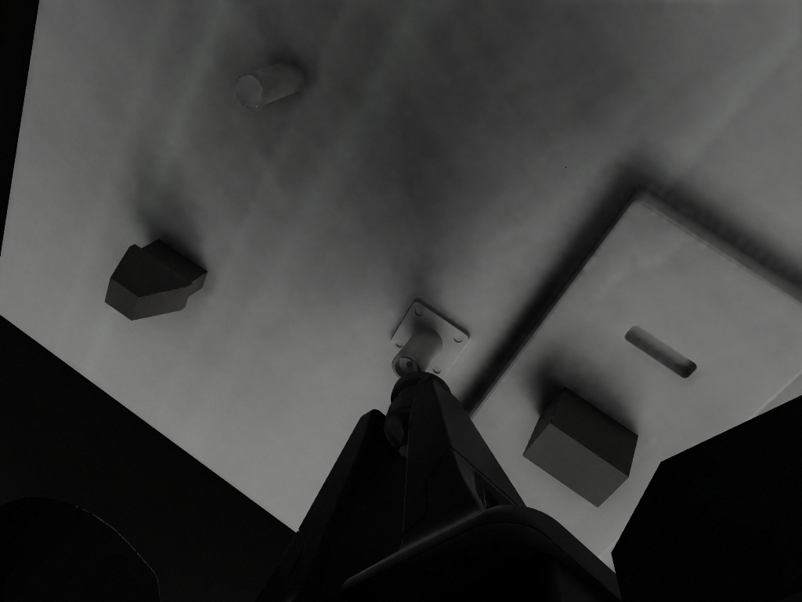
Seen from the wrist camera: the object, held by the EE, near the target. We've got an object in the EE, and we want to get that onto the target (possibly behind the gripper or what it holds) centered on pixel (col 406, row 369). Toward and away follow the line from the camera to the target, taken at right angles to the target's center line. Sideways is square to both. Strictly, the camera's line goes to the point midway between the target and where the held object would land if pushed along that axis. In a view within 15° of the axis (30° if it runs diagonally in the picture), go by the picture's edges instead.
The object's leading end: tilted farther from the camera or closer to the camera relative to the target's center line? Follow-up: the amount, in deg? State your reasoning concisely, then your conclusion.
Leading end at x=422, y=396
20 mm back along its center line: x=408, y=445
If it were straight, that would be at x=389, y=443
The difference has a component of 8.6 px closer to the camera
At about 3.3 px/mm, that's 8.6 / 3.3 = 2.6 mm
Its back end leans asin(2.6 / 20) = 7° that way, so its leading end points farther from the camera
So: farther, 7 degrees
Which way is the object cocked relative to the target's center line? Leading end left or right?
left
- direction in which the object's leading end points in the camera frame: [0.19, -0.43, 0.88]
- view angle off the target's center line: 39 degrees
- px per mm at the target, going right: 4.0
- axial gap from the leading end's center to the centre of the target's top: 5.4 mm
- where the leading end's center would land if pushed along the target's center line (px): x=430, y=384
